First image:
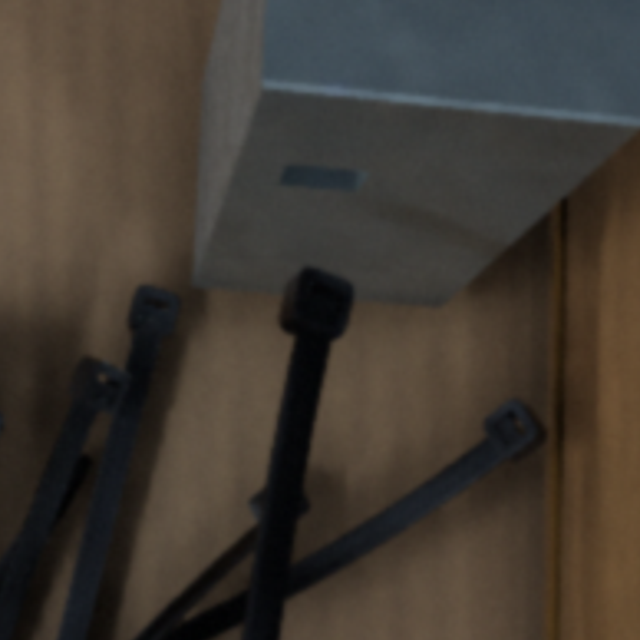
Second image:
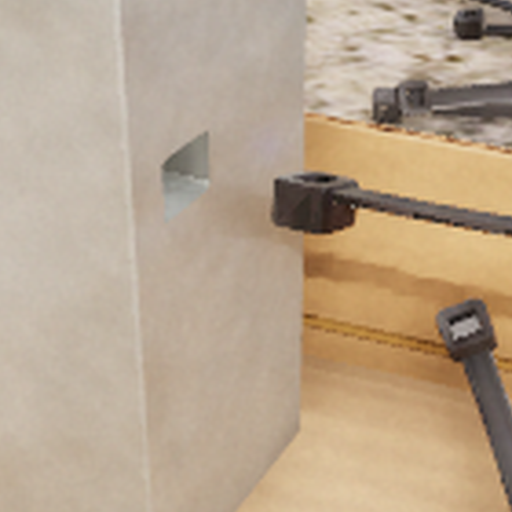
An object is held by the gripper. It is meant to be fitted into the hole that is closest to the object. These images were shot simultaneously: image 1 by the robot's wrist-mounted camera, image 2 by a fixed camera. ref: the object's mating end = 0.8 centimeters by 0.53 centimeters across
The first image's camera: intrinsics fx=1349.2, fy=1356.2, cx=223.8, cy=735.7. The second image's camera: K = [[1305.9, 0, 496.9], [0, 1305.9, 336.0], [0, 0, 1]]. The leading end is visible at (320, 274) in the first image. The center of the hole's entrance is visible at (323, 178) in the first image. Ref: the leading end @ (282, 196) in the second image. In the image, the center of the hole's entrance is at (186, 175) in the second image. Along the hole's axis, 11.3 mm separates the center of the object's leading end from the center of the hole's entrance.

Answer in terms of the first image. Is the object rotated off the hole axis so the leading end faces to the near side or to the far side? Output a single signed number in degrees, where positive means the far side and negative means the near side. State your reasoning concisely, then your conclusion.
If it were straight, the object would be seen about 75° from end-on
It's seen about 68° from end-on
Its tail end leans 75 - 68 = 7° to the near side, so its leading end points to the far side
Answer: 7

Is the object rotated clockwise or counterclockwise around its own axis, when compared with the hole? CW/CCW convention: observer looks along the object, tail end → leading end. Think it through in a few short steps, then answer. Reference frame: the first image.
Across its leading end, its midline runs from (293, 268) to (346, 279)
Matched to the hole, that would run from (291, 271) to (349, 277)
So it's rolled about 14° clockwise
Answer: clockwise
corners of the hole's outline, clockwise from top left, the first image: (286, 163), (370, 171), (357, 192), (277, 184)
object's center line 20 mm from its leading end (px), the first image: (311, 437)
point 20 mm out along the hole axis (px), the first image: (313, 347)
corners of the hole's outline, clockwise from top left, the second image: (161, 162), (208, 128), (210, 188), (164, 224)
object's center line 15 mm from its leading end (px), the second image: (413, 212)
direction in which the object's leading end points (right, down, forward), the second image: [-0.94, -0.15, 0.29]
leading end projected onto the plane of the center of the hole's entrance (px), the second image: (188, 173)
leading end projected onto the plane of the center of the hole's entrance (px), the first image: (325, 178)

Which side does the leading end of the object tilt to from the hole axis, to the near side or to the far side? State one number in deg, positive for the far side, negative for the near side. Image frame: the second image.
4

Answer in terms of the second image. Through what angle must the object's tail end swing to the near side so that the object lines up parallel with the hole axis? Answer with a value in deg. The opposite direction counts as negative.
-4
